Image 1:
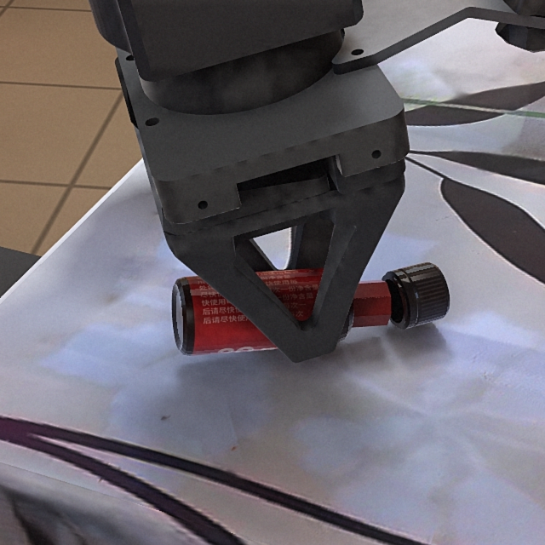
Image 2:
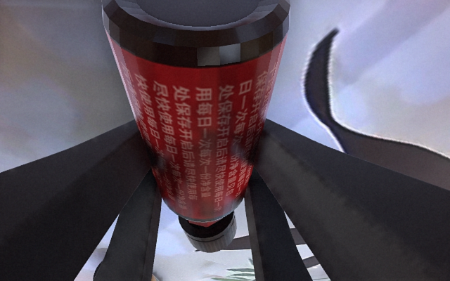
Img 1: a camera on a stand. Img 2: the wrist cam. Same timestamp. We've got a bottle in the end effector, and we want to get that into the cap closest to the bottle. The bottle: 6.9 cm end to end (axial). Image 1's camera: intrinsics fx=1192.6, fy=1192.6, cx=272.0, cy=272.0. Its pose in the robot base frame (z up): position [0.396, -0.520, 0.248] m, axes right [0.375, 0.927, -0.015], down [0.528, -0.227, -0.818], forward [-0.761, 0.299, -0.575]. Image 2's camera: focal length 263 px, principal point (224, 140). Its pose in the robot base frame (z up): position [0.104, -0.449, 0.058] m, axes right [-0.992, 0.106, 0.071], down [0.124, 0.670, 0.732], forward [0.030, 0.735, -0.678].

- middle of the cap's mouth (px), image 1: (393, 301)
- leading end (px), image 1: (383, 302)
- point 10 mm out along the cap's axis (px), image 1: (365, 308)
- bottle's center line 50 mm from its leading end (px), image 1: (235, 312)
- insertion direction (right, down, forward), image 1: [0.93, -0.23, 0.30]
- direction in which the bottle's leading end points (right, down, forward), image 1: [0.97, -0.06, 0.24]
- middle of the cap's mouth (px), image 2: (205, 208)
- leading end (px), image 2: (204, 204)
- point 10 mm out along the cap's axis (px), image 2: (200, 193)
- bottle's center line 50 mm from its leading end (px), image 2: (201, 94)
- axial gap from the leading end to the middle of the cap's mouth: 3.3 mm
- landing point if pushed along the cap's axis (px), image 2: (205, 209)
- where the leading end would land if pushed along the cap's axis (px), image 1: (392, 300)
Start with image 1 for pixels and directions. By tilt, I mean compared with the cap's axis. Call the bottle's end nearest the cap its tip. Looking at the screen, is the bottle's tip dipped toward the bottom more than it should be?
Yes
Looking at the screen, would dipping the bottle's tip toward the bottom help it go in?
No
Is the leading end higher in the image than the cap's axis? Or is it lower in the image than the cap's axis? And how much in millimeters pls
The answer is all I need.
higher, 0.4 mm
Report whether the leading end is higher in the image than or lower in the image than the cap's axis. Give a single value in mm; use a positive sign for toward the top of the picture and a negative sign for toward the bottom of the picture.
0.4
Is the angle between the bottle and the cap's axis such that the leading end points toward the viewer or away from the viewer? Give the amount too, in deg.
toward, 3°
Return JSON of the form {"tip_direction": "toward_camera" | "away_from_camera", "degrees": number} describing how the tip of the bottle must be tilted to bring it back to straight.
{"tip_direction": "away_from_camera", "degrees": 3}
